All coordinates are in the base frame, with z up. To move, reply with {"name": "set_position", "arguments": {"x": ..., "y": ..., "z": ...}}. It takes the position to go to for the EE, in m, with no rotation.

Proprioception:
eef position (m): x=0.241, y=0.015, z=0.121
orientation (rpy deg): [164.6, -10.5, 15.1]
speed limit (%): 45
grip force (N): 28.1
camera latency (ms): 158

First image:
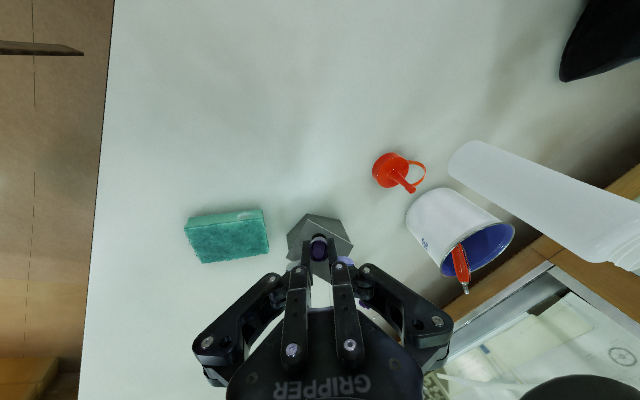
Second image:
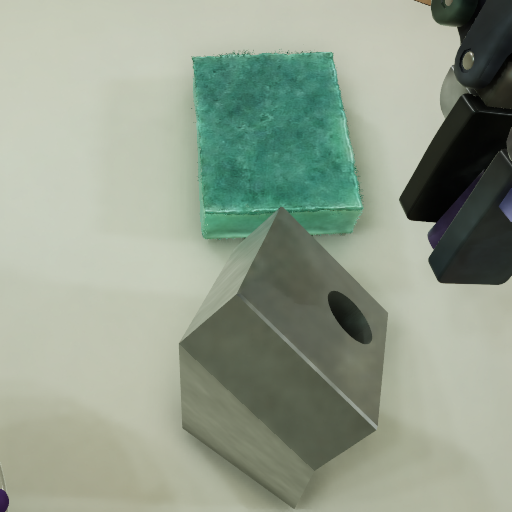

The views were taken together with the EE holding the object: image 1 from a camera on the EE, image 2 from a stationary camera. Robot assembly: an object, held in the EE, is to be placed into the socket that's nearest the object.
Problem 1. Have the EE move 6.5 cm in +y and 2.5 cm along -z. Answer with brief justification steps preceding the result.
Now at x=0.241, y=0.015, z=0.121
Move by x=0.000, y=0.065, z=-0.025
x: 0.241 + 0.000 = 0.241
y: 0.015 + 0.065 = 0.080
z: 0.121 - 0.025 = 0.096
Answer: {"name": "set_position", "arguments": {"x": 0.241, "y": 0.080, "z": 0.096}}
